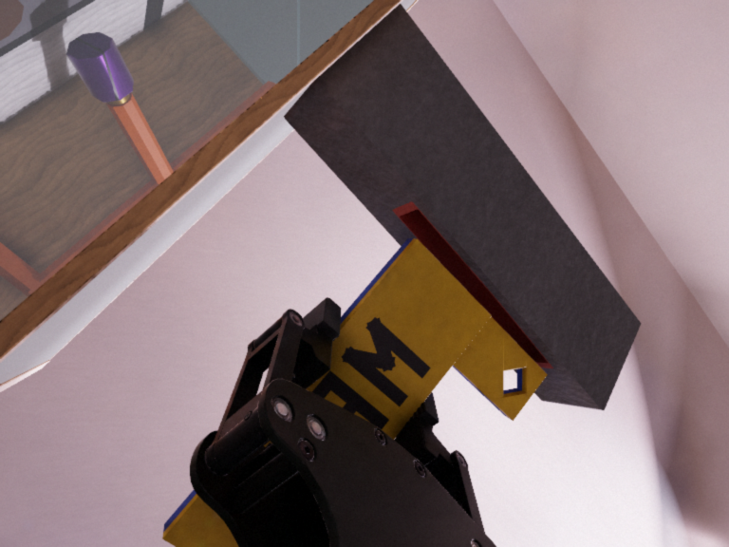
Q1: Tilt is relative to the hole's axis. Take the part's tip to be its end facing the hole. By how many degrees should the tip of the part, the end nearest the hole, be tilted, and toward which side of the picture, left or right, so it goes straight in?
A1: 6° to the left
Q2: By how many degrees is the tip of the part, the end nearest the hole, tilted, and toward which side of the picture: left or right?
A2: 6° to the right
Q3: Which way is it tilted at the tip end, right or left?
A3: right
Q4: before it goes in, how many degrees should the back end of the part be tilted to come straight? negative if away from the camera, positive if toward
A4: +14°
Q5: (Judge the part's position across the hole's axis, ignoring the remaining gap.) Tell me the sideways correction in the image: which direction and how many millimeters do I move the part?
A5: Left, 4.9 mm
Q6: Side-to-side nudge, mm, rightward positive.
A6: -4.9 mm
